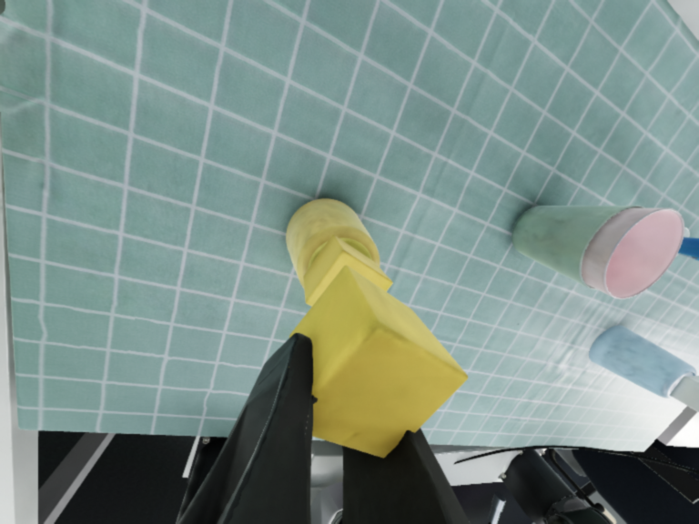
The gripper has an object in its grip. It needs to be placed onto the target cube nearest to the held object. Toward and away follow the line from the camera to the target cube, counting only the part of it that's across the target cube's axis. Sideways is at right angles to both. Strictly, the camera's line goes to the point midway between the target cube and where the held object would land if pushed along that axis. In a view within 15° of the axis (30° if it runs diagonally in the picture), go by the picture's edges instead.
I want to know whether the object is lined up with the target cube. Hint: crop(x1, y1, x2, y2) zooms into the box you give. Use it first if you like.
crop(210, 180, 520, 490)
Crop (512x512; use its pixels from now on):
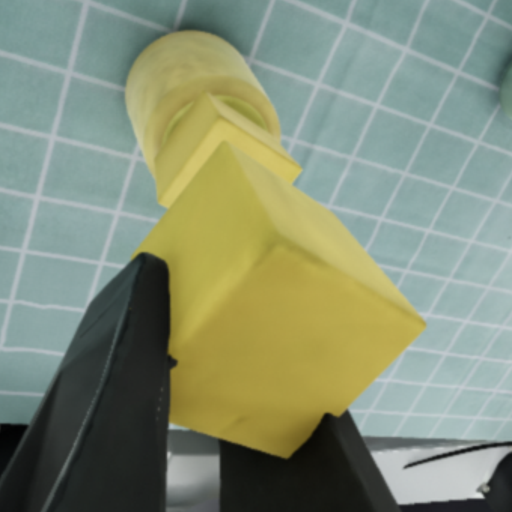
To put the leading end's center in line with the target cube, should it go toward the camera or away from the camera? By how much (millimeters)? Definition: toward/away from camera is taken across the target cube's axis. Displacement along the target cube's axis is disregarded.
Away, 7.9 mm
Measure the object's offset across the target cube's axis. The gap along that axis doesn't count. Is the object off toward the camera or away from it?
toward
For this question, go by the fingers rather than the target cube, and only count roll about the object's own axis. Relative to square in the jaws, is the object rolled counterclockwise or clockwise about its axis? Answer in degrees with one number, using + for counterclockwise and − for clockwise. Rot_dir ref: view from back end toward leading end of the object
-1
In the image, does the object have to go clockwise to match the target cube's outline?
No.
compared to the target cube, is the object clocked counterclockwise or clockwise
clockwise
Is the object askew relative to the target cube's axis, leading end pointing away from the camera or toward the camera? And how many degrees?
0°
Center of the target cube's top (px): (232, 186)
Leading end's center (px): (235, 233)
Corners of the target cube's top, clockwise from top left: (220, 114), (304, 169), (243, 248), (155, 203)
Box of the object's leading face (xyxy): [128, 137, 334, 312]
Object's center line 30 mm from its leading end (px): (276, 340)
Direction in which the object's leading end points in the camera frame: [-0.21, -0.35, 0.91]
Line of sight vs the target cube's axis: 30°
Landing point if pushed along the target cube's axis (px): (211, 171)
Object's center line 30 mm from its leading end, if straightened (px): (277, 339)
